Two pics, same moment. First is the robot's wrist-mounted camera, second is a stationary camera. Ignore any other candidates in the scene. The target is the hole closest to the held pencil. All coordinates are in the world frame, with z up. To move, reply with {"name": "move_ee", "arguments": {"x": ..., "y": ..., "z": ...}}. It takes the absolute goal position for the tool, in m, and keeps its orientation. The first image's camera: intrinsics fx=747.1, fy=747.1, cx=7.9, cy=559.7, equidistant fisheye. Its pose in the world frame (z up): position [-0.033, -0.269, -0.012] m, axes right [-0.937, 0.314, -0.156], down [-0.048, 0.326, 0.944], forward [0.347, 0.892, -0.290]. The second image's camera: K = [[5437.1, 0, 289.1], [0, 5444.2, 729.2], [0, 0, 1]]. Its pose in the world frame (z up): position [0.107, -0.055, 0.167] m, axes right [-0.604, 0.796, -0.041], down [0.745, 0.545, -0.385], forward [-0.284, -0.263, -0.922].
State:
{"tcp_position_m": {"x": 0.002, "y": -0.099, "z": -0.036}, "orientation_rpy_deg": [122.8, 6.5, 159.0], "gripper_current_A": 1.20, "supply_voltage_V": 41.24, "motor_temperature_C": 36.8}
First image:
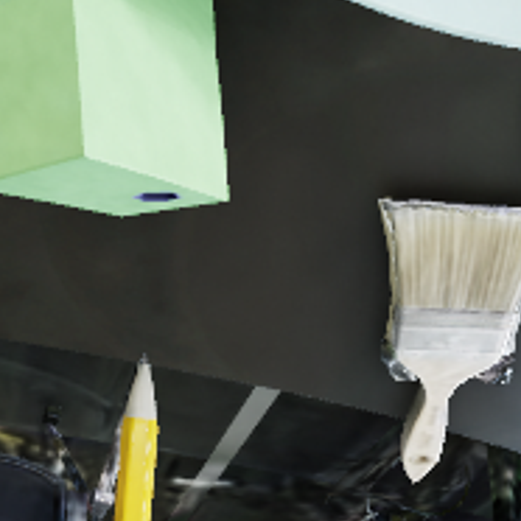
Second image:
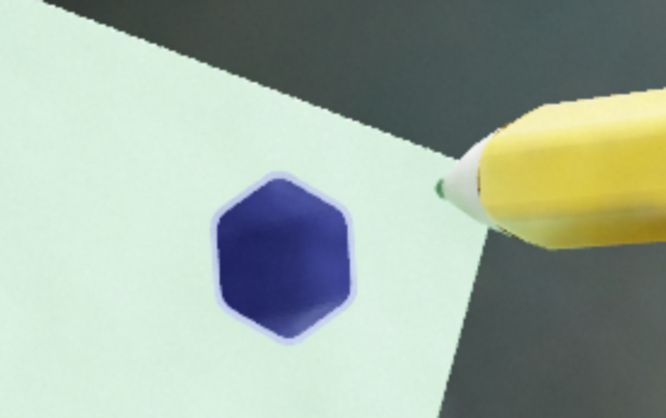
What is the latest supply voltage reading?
41.24 V

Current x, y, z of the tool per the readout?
{"x": 0.002, "y": -0.099, "z": -0.036}

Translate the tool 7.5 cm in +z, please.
{"name": "move_ee", "arguments": {"x": 0.002, "y": -0.099, "z": 0.039}}
